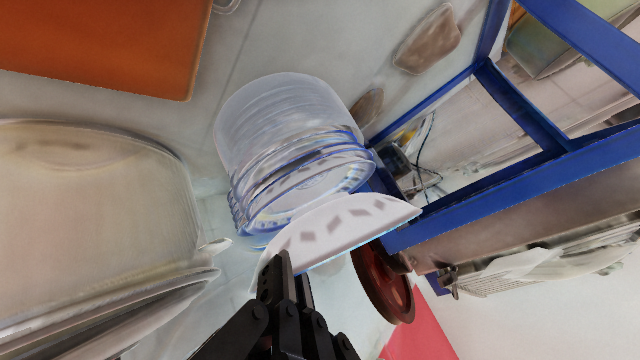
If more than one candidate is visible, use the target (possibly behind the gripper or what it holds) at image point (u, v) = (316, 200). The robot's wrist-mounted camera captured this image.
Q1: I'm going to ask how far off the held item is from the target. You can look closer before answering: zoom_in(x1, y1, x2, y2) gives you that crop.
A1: zoom_in(70, 0, 410, 340)
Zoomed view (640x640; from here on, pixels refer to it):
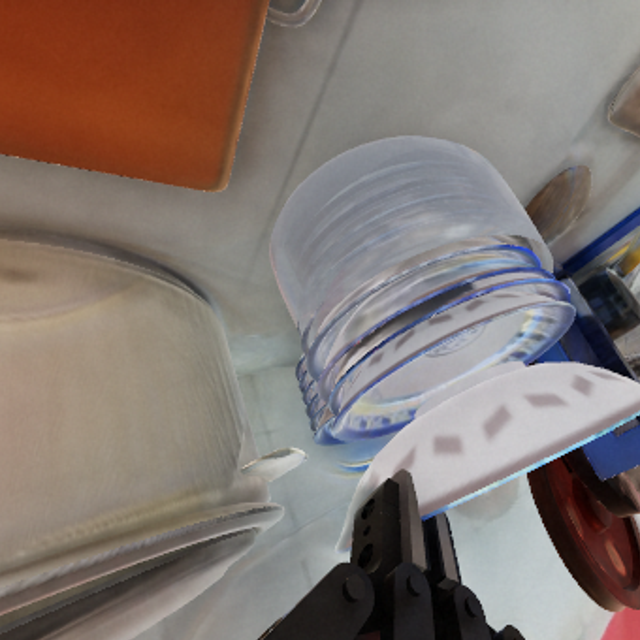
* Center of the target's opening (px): (463, 377)
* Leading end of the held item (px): (470, 390)
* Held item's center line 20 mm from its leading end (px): (485, 422)
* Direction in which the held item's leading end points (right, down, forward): [-0.42, -0.85, 0.32]
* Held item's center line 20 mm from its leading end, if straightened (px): (485, 421)
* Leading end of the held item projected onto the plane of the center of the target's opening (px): (458, 367)
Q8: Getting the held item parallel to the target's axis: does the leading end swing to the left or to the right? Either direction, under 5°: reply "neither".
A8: neither
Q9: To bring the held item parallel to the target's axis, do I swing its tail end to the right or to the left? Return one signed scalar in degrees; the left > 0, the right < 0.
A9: -1.0
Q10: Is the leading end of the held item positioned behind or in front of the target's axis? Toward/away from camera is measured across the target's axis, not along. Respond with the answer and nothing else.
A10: In front
